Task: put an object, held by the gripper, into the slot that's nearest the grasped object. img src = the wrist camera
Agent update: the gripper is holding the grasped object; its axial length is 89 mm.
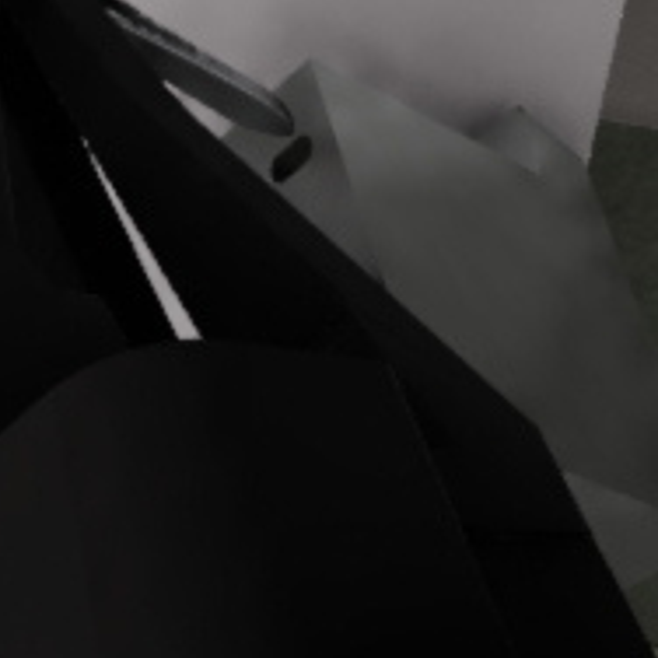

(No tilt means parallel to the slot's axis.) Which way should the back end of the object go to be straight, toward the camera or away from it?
Toward the camera, by 6°.

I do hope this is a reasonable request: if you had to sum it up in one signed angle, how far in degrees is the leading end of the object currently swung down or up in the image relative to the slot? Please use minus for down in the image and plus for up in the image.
-4°

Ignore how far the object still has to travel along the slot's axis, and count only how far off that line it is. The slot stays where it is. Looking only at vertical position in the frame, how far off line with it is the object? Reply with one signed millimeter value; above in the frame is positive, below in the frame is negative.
+3.4 mm

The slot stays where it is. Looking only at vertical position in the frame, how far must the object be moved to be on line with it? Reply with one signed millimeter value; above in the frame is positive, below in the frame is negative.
-3.4 mm
